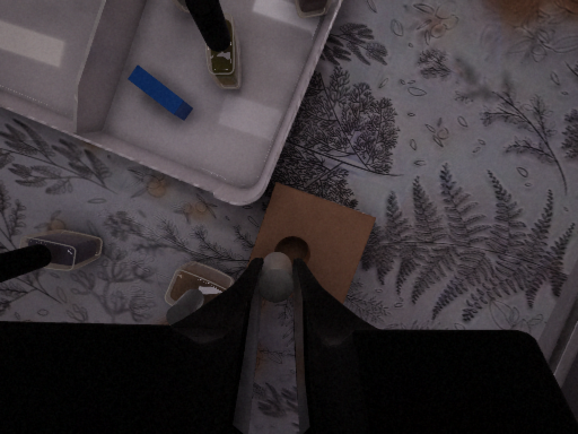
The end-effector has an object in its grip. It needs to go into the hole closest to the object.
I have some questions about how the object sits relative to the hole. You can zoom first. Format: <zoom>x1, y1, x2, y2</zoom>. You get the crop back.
<zoom>220, 200, 340, 320</zoom>
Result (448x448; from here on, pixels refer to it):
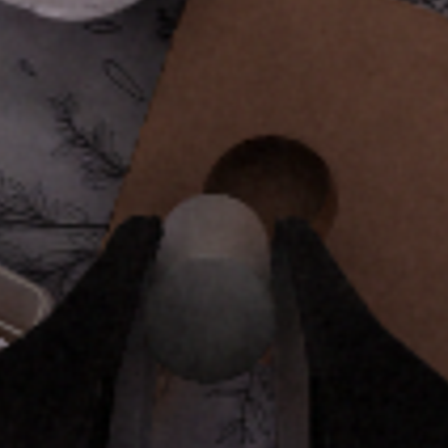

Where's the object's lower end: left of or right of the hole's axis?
left
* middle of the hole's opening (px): [270, 202]
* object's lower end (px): [212, 248]
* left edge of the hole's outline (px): [201, 203]
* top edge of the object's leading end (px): [212, 193]
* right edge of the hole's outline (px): [337, 201]
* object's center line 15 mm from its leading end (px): [210, 282]
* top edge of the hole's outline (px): [270, 135]
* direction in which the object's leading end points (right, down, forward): [-0.02, -0.12, 0.99]

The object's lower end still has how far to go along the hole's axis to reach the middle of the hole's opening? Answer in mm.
Unclear from nearly end-on: about 17 to 36 mm. A side view would help.
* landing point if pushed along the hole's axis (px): [213, 211]
